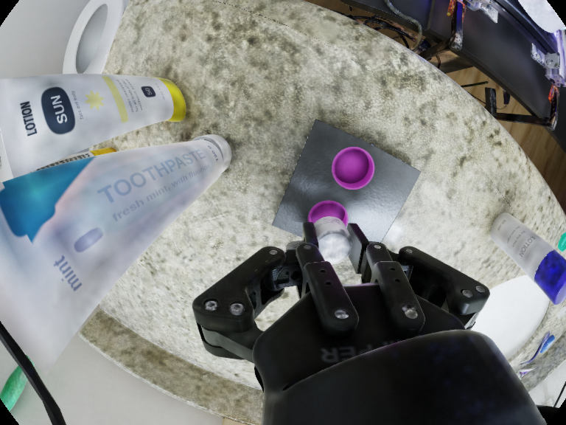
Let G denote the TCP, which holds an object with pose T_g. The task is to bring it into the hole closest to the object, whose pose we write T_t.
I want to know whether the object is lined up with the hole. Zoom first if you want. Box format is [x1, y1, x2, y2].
[270, 180, 370, 280]
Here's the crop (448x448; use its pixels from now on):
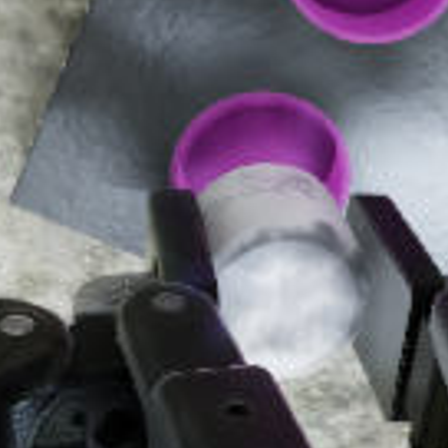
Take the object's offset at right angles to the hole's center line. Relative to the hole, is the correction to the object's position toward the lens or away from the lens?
Toward the lens
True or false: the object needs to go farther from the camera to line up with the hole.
False
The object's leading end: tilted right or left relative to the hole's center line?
Left
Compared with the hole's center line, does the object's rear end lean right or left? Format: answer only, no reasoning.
Right
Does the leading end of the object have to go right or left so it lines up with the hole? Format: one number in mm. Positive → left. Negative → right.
-1.0
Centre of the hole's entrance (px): (261,178)
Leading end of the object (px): (262,241)
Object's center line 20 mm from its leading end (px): (281,301)
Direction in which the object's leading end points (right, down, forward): [0.02, -0.37, 0.93]
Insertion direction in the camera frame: [0.13, -0.38, 0.92]
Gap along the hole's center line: 16.3 mm
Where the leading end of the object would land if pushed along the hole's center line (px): (257,200)
